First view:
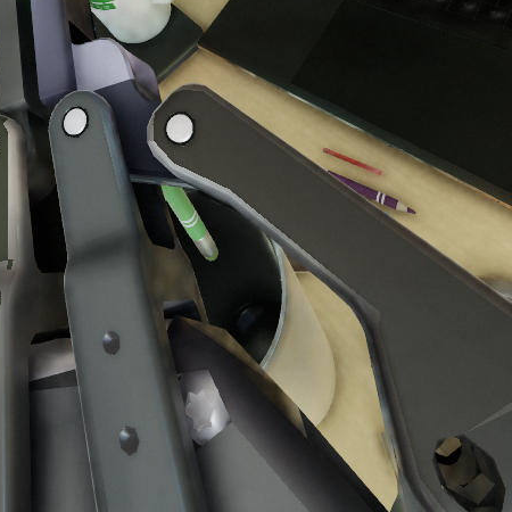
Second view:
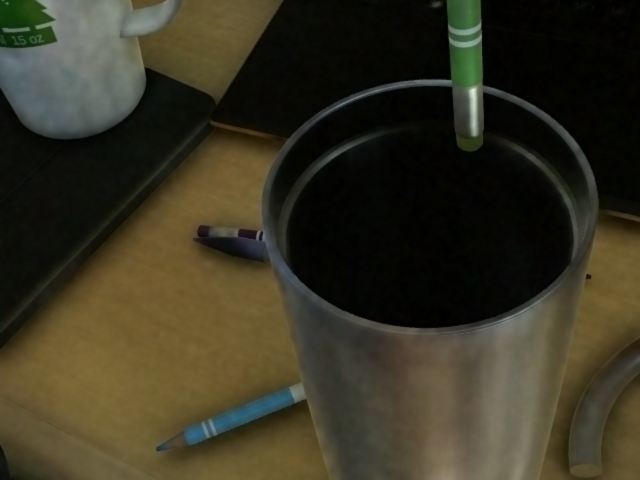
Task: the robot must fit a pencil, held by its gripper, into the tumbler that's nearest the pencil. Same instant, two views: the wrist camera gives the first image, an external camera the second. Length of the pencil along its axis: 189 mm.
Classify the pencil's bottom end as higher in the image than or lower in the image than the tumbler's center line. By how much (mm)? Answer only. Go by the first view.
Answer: higher, 3.5 mm
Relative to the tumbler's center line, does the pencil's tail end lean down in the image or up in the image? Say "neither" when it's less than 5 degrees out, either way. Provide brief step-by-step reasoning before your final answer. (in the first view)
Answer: Leading end at (211, 253)
30 mm back along its center line: (188, 217)
If it were straight, that would be at (189, 228)
The difference has a component of 11.3 px up in the image
At about 3.01 px/mm, that's 11.3 / 3.01 = 3.8 mm
Its tail end leans asin(3.8 / 30) = 7° that way, so its leading end points down in the image
=> up
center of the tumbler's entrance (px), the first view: (184, 272)
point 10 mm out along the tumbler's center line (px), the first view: (177, 265)
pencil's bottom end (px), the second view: (470, 145)
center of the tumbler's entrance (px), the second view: (426, 192)
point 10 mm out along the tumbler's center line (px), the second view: (425, 164)
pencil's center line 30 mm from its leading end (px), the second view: (465, 37)
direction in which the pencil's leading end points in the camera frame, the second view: [0.14, 0.70, 0.70]
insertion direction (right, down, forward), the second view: [0.10, 0.62, 0.78]
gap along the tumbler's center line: 6.3 mm
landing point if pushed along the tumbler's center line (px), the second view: (469, 163)
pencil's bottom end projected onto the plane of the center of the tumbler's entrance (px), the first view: (215, 258)
